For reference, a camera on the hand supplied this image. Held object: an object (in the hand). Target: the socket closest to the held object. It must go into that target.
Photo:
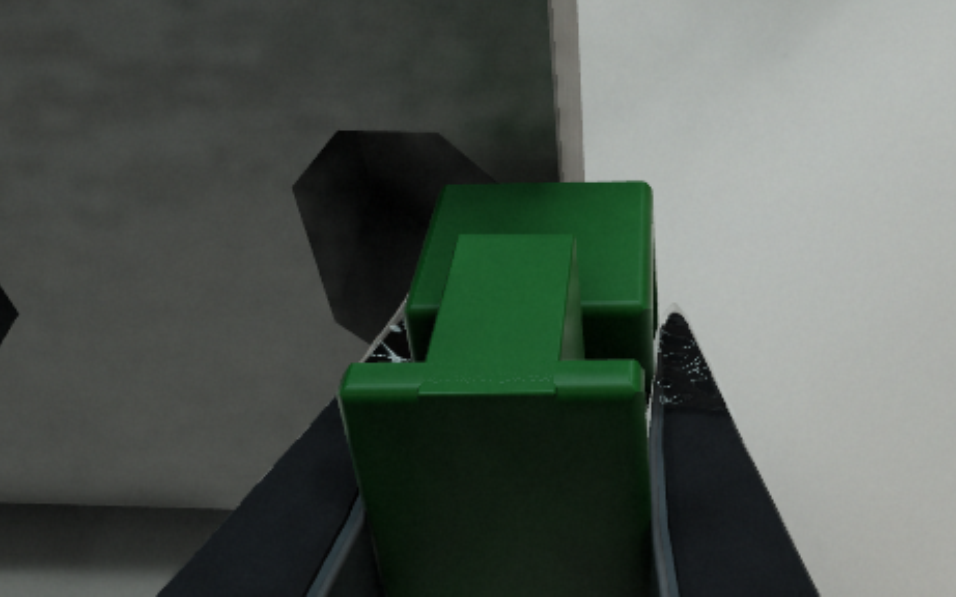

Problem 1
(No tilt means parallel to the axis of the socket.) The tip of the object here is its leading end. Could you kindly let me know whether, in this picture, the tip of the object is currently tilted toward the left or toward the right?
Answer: The tip is tilted toward the right.

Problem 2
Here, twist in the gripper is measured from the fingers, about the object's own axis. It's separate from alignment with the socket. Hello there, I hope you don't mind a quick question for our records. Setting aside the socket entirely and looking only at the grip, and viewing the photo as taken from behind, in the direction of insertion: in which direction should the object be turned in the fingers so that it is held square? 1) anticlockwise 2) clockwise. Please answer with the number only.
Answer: 2

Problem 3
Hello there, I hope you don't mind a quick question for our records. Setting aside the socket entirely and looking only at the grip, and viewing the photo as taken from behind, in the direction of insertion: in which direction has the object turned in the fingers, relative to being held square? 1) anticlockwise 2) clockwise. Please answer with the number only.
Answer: 1

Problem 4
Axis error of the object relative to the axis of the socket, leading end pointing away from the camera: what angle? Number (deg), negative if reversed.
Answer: 13

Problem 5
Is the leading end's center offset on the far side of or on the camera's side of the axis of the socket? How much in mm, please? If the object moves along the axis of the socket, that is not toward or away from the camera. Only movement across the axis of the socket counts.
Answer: 8 mm to the camera's side

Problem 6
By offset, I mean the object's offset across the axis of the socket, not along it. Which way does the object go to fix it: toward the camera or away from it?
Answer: Away from the camera, 8 mm.
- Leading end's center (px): (555, 278)
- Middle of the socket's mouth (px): (416, 261)
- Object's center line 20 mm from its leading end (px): (535, 439)
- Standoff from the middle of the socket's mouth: 5 mm
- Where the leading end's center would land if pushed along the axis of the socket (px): (559, 236)
